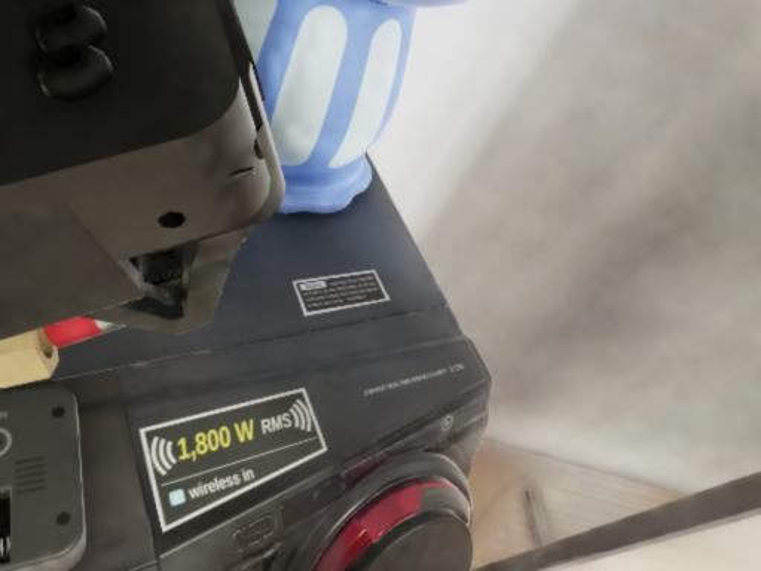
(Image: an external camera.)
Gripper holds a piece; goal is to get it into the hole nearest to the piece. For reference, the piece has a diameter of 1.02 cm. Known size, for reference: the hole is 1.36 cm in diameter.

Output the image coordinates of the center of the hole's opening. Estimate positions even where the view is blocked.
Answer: (44, 333)
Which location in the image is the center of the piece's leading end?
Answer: (48, 331)
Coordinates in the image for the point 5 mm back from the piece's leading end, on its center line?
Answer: (67, 325)
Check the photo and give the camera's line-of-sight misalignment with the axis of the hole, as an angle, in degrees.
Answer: 76°
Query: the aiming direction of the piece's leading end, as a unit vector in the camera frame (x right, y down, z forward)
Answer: [-0.94, 0.32, -0.11]
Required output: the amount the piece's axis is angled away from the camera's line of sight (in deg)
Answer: 65°
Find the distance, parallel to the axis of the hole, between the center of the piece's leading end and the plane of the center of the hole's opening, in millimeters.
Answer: 0.8 mm
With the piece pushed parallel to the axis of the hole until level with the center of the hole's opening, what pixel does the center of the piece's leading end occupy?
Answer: (44, 331)
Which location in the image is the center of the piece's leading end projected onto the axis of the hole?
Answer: (47, 332)
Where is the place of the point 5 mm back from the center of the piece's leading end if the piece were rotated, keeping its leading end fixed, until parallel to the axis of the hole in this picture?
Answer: (69, 327)
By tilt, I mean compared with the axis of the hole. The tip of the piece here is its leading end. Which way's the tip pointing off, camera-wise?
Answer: Away from the camera.
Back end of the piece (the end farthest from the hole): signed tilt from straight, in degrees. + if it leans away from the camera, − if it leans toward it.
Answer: -12°
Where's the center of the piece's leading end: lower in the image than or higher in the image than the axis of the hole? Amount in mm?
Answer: higher, 0.3 mm
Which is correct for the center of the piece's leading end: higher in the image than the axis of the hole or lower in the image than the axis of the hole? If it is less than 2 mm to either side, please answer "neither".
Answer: neither
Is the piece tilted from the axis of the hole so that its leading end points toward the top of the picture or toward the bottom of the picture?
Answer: down
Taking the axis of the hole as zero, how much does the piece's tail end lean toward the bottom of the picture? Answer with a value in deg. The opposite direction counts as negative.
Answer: -7
